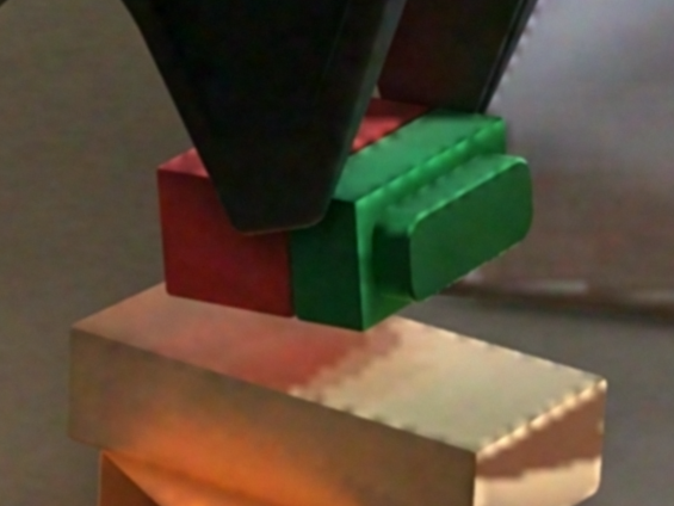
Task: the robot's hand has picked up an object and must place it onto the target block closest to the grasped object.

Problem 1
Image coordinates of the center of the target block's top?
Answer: (336, 349)

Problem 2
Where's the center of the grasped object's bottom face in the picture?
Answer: (340, 270)

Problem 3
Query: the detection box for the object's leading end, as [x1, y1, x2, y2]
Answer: [163, 209, 513, 335]

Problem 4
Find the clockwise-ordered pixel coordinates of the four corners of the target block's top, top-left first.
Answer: (64, 323), (209, 256), (612, 375), (478, 452)

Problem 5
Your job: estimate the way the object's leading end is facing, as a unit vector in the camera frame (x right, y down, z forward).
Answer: [0.05, 0.95, 0.32]

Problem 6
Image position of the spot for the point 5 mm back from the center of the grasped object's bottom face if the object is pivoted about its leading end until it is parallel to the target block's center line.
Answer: (342, 230)

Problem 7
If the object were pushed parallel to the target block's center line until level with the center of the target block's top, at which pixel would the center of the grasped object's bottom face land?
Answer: (336, 352)

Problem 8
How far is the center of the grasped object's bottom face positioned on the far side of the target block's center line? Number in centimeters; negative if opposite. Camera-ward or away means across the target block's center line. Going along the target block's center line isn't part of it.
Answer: -0.09

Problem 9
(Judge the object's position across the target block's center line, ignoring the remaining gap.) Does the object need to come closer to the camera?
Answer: No.

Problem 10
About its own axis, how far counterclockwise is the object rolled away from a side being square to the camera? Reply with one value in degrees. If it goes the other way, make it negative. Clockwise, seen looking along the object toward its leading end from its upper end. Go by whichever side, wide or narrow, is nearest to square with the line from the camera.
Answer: -36
